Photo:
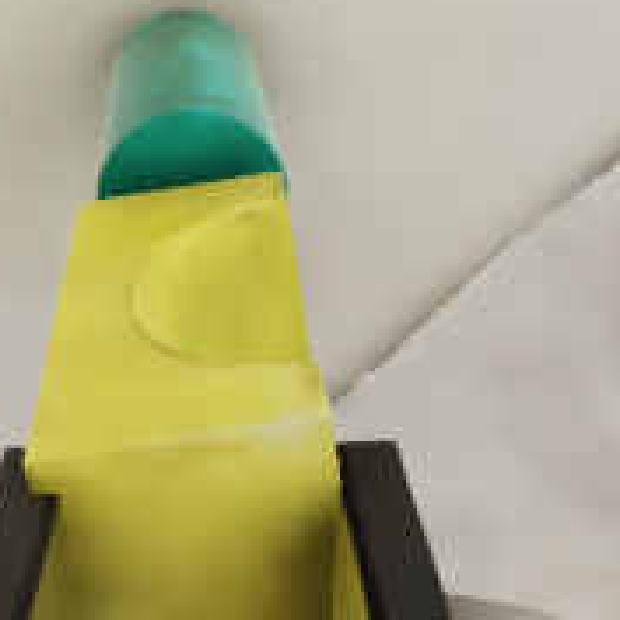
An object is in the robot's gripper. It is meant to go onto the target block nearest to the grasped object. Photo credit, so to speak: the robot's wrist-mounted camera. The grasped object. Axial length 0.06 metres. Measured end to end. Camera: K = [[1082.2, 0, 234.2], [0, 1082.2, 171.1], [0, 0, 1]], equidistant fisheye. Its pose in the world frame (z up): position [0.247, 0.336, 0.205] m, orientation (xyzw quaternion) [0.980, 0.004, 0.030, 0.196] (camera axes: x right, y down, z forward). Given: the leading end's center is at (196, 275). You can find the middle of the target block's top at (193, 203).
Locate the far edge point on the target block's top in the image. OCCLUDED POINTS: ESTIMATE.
(197, 289)
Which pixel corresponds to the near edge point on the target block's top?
(188, 110)
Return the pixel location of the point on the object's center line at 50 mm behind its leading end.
(200, 492)
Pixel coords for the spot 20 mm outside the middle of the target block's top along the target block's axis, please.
(196, 266)
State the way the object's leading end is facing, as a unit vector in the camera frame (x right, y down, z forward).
[-0.04, -0.38, 0.92]
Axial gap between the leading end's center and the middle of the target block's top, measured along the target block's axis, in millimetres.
3.0 mm
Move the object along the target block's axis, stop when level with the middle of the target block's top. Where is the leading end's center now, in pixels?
(196, 266)
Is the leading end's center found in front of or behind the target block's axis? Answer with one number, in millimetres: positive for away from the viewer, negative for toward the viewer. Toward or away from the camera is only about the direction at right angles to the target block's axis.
+10.4
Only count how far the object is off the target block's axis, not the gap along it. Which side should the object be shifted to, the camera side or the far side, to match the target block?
The camera side, 10.4 mm.
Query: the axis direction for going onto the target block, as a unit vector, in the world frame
[0.00, 0.00, -1.00]
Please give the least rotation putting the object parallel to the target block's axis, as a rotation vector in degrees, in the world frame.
[0, 1, 0]
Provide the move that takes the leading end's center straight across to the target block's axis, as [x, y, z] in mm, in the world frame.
[-0.5, 10.4, 0.0]
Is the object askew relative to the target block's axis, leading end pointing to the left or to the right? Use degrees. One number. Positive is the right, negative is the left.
+1.1
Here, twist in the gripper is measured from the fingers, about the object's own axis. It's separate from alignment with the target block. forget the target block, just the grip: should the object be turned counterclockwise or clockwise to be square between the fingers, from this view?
clockwise
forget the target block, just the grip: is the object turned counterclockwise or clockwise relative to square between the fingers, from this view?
counterclockwise
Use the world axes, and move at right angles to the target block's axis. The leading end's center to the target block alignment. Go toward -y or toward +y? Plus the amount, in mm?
+y, 10.4 mm
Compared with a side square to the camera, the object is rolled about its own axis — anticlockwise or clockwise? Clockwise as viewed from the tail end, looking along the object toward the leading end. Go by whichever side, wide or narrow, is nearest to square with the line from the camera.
anticlockwise
